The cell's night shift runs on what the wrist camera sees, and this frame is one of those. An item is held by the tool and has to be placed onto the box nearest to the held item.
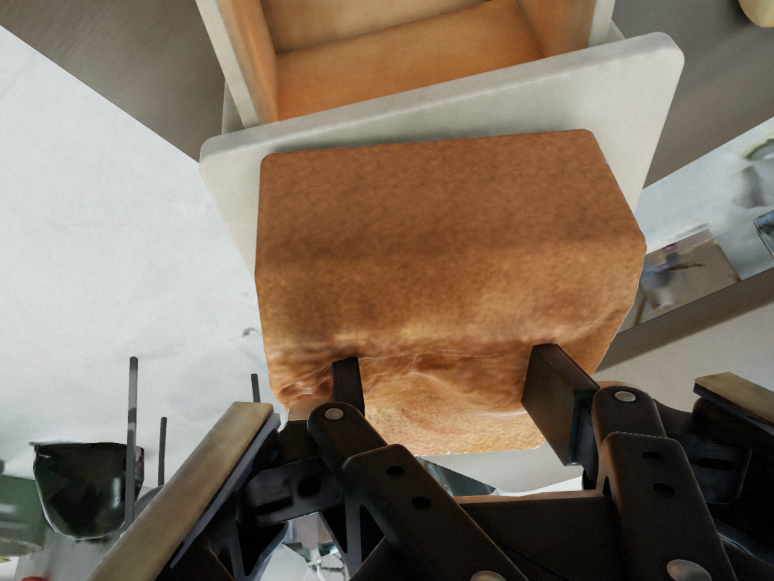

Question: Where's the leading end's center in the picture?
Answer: (410, 259)
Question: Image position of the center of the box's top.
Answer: (437, 271)
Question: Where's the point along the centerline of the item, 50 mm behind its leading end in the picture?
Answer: (429, 369)
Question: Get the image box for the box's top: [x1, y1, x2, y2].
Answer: [190, 43, 695, 387]
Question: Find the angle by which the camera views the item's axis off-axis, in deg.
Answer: 48 degrees
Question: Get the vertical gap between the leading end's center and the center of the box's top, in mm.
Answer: 3.8 mm
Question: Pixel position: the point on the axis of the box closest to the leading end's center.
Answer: (438, 278)
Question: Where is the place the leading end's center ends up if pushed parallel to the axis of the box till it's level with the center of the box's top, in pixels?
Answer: (409, 252)
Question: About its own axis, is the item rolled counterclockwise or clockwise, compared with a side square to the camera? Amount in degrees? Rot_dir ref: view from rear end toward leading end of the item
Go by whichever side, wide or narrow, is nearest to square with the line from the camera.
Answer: clockwise, 11 degrees
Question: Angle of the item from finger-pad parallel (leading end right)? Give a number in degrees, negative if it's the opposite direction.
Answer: 0
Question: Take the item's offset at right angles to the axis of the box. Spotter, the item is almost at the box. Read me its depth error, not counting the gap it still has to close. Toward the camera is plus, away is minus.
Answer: +15.3 mm
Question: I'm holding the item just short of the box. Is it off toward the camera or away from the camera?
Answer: It's off toward the camera.
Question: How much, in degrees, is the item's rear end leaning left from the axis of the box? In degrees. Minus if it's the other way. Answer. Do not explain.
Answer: +1
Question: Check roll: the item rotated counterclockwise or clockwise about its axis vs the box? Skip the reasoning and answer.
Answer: clockwise
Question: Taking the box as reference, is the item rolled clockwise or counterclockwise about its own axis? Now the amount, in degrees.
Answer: clockwise, 9 degrees
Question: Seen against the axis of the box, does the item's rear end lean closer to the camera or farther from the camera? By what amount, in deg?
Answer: closer, 1 degree
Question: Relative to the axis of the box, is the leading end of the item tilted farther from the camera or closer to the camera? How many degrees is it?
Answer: farther, 1 degree
